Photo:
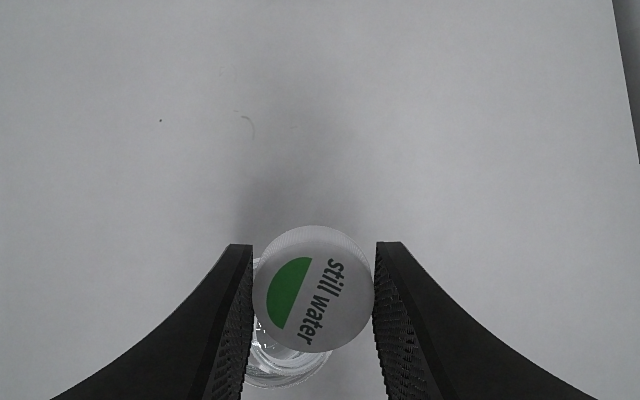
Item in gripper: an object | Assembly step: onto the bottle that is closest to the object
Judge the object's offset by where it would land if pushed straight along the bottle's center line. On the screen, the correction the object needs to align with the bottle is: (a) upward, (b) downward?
(b) downward

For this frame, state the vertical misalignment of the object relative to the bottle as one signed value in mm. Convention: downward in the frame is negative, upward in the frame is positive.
+14.2 mm

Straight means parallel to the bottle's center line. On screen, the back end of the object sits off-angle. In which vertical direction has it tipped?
Down

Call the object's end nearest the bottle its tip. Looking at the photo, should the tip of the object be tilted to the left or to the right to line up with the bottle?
To the left.

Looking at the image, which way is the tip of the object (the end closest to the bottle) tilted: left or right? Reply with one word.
right

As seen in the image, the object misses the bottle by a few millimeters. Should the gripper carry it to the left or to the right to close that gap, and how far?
To the left, 3.6 mm

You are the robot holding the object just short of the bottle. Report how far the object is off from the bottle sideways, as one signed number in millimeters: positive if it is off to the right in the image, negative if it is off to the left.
+3.6 mm

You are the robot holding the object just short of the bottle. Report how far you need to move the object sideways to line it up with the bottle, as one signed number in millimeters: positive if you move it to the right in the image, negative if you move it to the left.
-3.6 mm
